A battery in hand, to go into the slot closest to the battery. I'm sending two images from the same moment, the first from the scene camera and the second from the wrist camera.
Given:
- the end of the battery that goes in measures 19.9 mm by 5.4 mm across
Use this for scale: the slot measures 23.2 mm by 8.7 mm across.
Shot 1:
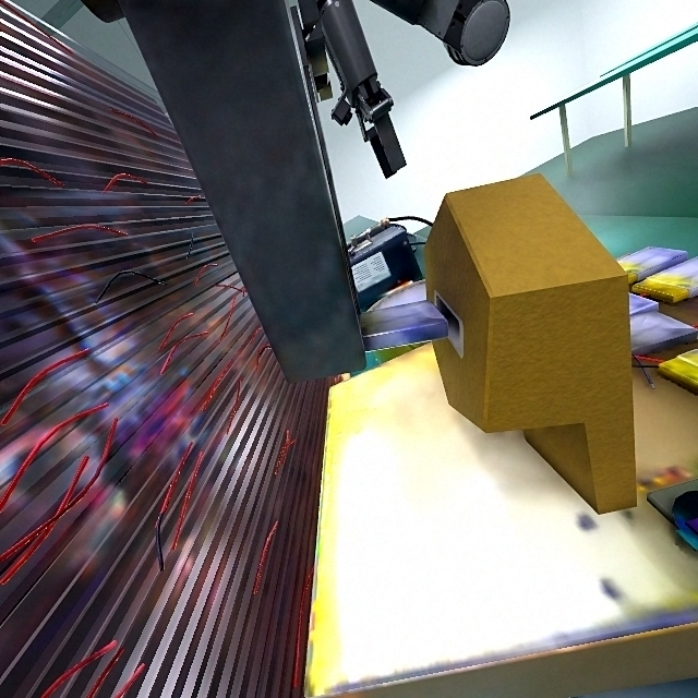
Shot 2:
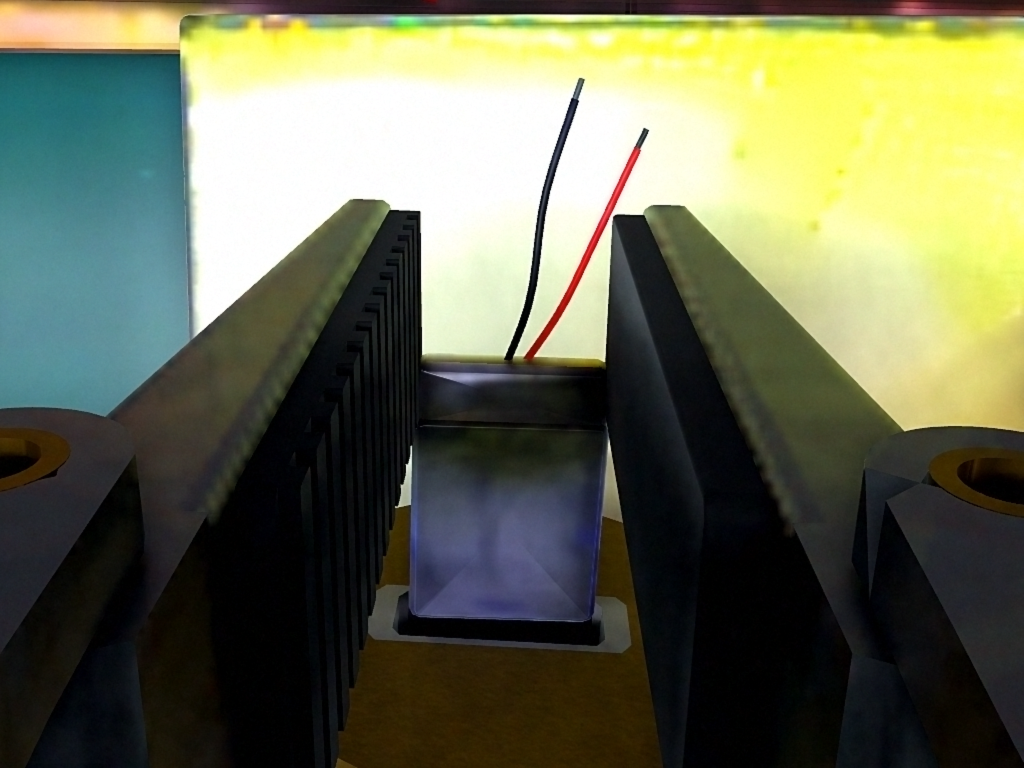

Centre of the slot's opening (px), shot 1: (446, 320)
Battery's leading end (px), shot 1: (439, 316)
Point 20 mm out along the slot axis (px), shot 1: (378, 331)
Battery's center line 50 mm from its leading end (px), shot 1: (277, 346)
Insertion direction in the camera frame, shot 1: [0.98, -0.15, -0.12]
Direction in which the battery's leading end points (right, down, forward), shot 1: [0.98, -0.18, -0.13]
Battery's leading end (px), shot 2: (501, 609)
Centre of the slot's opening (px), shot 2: (499, 617)
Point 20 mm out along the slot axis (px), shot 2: (508, 455)
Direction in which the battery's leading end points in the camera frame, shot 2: [-0.05, 0.93, 0.35]
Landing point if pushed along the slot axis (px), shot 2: (500, 625)
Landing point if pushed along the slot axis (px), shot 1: (446, 315)

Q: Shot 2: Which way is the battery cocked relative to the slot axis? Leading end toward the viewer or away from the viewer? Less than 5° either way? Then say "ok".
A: ok

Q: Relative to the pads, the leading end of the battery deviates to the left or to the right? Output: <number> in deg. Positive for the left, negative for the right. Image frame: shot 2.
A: 2

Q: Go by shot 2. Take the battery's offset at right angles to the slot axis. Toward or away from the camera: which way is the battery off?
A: Toward the camera

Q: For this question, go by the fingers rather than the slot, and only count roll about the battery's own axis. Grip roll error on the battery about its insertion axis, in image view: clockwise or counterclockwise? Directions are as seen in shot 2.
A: counterclockwise

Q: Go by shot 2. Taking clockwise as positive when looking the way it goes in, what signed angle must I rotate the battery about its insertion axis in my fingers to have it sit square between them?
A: 2°

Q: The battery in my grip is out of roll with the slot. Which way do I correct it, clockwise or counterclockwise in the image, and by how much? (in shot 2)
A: Clockwise, by 2°.

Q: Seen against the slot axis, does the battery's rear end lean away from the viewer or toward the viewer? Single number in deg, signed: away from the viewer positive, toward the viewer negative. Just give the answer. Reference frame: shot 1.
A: 0

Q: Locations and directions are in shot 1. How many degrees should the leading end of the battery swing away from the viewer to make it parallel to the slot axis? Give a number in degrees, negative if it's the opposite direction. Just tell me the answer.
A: 0
